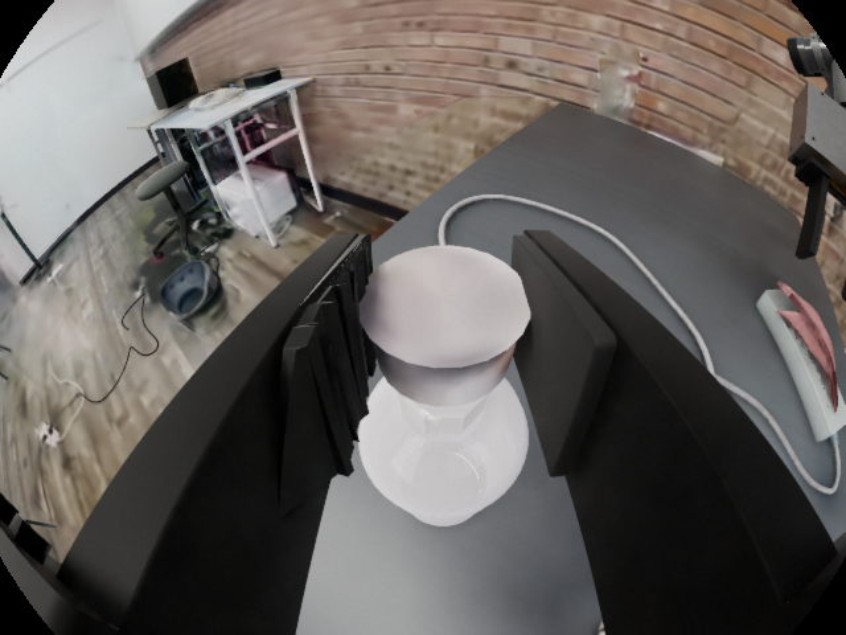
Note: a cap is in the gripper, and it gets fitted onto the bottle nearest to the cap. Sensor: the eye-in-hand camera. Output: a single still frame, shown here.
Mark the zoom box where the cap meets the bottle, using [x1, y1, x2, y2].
[340, 260, 550, 470]
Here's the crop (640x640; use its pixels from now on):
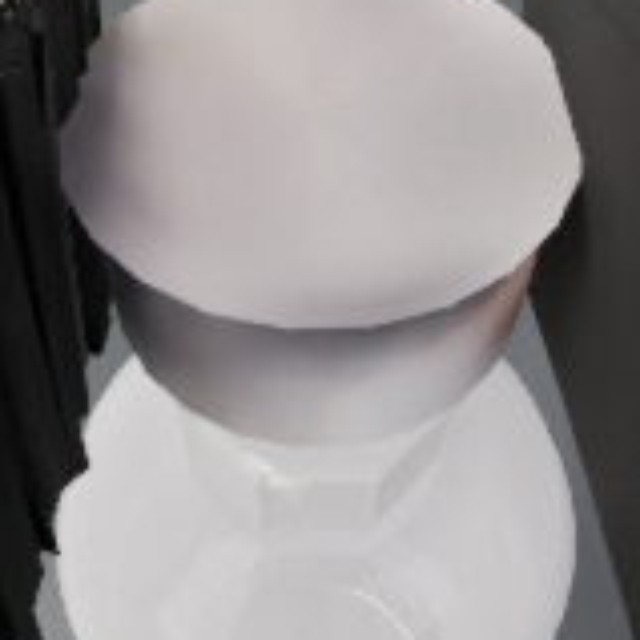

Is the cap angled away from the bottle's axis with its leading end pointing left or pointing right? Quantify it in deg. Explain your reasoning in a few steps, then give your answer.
Leading end at [318, 265]
10 mm back along its center line: [318, 175]
If it were straight, that would be at [317, 187]
The difference has a component of 1.3 px right
At about 14.48 px/mm, that's 1.3 / 14.48 = 0.1 mm
Its top leans asin(0.1 / 10) = 1° that way, so its leading end points left
Final answer: left, 1 deg

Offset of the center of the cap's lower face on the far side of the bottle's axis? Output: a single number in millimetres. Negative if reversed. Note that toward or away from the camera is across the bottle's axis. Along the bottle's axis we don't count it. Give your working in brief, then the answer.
Leading end at [318, 265], bottle at [314, 353]
Gap along the axis ≈ 15.0 mm
Pushed straight on, it lands at [318, 354]
Its miss has a component of 1.4 px towards the camera
Scale that way ≈ 9.99 px/mm
Offset = 1.4 / 9.99 = 0.1 mm
Final answer: -0.1

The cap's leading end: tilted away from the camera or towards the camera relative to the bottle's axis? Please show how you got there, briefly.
Leading end at [318, 265]
10 mm back along its center line: [318, 175]
If it were straight, that would be at [317, 187]
The difference has a component of 11.9 px away from the camera
At about 11.68 px/mm, that's 11.9 / 11.68 = 1.0 mm
Its top leans asin(1.0 / 10) = 6° that way, so its leading end points towards the camera
Final answer: towards
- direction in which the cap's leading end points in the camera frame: [0.04, 0.68, 0.73]
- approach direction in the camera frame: [0.06, 0.60, 0.79]
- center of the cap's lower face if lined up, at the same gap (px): [313, 263]
